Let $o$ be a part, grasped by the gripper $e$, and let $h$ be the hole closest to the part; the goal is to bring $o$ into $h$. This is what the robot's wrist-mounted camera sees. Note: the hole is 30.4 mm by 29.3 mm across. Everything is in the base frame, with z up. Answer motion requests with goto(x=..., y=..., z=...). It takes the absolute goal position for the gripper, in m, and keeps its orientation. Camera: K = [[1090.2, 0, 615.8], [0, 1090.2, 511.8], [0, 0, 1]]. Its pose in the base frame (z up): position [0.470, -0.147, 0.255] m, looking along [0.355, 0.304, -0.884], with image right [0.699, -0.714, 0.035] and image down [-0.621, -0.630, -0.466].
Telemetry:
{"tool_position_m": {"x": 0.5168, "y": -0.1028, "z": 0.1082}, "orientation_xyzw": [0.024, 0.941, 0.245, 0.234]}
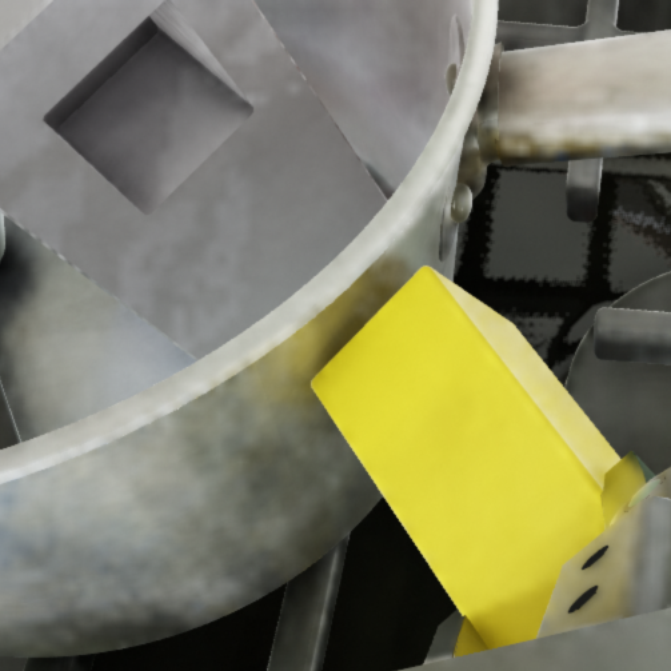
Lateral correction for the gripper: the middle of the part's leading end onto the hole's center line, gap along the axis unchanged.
goto(x=0.5153, y=-0.1028, z=0.1144)
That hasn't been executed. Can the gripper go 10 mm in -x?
goto(x=0.5068, y=-0.1028, z=0.1082)
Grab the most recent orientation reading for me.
[0.024, 0.941, 0.245, 0.234]
